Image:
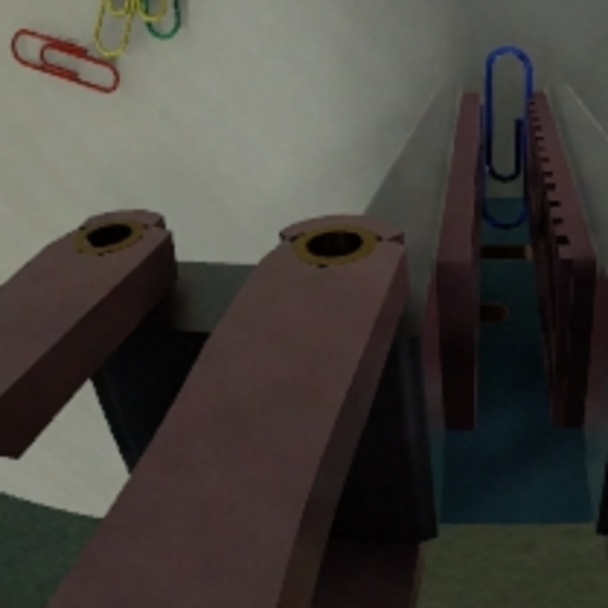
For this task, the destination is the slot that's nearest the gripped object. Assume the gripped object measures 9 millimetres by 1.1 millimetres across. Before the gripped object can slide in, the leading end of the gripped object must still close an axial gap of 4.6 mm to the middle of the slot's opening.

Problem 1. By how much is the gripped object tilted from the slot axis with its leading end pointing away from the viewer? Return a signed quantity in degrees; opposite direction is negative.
9.9
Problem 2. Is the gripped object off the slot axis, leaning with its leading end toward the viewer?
No
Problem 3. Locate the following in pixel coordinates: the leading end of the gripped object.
(504, 228)
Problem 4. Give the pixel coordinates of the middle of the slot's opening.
(490, 251)
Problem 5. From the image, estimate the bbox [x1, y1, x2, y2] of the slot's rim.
[452, 244, 529, 258]
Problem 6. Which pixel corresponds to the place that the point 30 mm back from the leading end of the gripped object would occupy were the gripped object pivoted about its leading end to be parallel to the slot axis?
(504, 59)
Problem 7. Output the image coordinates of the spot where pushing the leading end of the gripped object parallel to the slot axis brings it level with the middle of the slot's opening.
(504, 251)
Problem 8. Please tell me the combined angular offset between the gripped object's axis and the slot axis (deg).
9.9°
